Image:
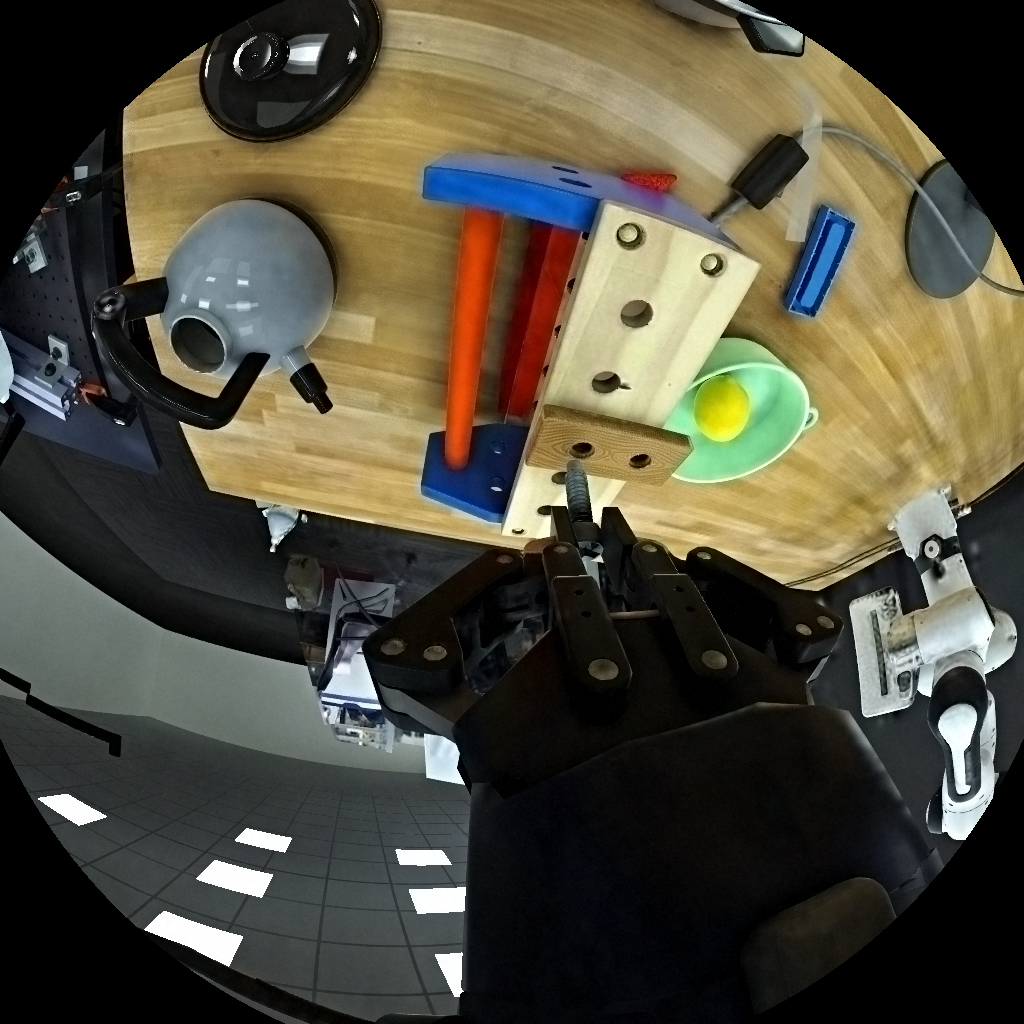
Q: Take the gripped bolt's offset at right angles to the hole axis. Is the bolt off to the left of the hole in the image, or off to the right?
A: It's off to the left.
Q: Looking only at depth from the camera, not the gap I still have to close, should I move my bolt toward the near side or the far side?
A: Toward the far side.
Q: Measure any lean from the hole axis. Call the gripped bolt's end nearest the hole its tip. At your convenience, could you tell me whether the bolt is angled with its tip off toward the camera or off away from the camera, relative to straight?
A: Away
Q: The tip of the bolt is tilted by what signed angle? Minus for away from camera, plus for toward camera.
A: -6°
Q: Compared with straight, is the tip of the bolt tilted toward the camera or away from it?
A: The tip is tilted 6° away from the camera.
